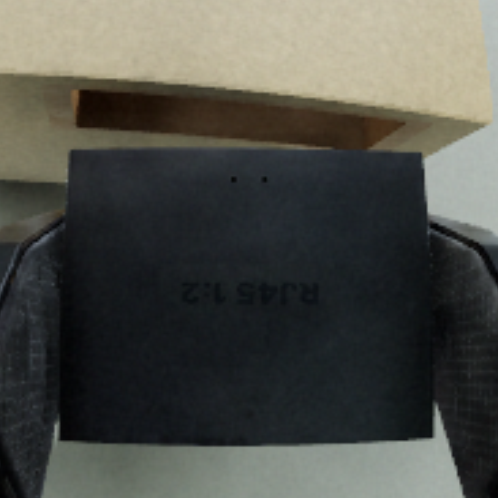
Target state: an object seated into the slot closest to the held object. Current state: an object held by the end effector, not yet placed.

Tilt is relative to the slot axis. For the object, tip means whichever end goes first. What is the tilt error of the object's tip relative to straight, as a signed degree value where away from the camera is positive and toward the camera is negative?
+3°
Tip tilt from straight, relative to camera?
3° away from the camera.
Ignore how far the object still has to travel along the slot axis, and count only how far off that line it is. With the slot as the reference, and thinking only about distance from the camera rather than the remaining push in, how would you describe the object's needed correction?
Further from the camera
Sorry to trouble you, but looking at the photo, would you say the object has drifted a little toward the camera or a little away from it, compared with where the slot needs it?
toward
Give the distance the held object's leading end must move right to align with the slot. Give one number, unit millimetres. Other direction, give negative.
-1.7
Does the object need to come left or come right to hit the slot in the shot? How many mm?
Left, 1.7 mm
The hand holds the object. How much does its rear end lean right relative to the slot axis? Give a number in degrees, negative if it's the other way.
2
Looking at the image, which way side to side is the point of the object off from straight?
Left
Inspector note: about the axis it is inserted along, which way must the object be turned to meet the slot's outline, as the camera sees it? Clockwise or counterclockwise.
clockwise
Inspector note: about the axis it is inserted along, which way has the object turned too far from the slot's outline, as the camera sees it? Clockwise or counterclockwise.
counterclockwise
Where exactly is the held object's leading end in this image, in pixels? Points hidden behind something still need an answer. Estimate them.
[245, 166]
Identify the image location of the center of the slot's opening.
[236, 122]
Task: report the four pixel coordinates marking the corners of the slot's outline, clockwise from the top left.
[70, 89], [408, 122], [363, 151], [75, 127]
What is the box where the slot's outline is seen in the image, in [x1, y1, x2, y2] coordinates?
[70, 89, 408, 151]
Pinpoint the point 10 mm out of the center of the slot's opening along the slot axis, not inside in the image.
[235, 177]
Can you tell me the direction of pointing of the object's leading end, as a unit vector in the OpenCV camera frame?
[0.01, -0.98, 0.19]
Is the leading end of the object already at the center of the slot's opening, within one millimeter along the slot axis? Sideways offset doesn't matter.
No
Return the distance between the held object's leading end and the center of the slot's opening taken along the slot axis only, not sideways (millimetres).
8.7 mm
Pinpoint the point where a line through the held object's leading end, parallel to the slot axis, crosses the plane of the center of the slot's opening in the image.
[246, 117]
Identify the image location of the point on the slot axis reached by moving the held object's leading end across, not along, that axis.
[235, 170]
